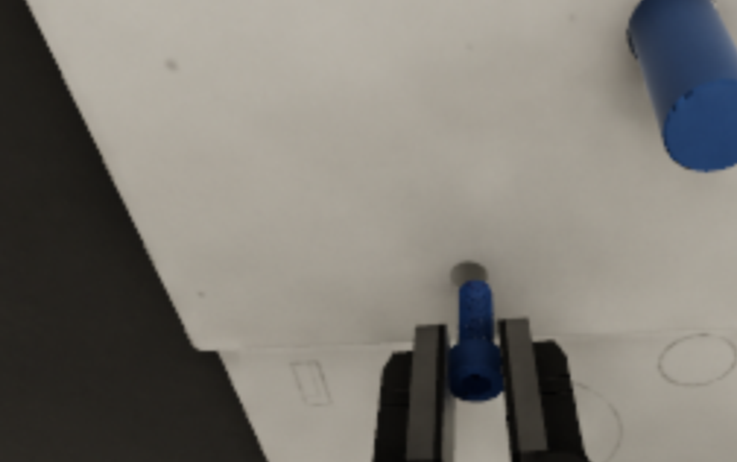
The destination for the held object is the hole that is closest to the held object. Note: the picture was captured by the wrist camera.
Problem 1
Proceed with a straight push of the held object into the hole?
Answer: No. Swing the held object's tail end 2° towards the camera, pivoting on its leading end. Move the held object 0.18 cm left and 0.21 cm towards the camera. Then push it straight in.

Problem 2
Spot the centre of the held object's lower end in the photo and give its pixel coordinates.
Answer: (475, 292)

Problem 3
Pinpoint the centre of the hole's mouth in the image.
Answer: (468, 276)

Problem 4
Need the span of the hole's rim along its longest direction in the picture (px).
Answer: 37

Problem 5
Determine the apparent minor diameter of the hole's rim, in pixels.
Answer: 28

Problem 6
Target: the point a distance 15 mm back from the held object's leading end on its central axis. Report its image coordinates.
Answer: (475, 339)

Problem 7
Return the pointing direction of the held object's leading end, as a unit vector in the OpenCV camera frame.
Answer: [-0.02, -0.70, 0.72]

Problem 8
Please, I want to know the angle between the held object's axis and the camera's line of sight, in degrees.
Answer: 45

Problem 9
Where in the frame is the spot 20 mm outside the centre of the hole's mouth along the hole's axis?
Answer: (466, 336)

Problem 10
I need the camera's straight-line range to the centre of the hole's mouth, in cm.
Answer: 18.3 cm

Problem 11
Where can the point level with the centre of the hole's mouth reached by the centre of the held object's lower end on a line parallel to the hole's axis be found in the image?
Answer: (475, 282)

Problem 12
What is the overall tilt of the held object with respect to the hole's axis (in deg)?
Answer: 3
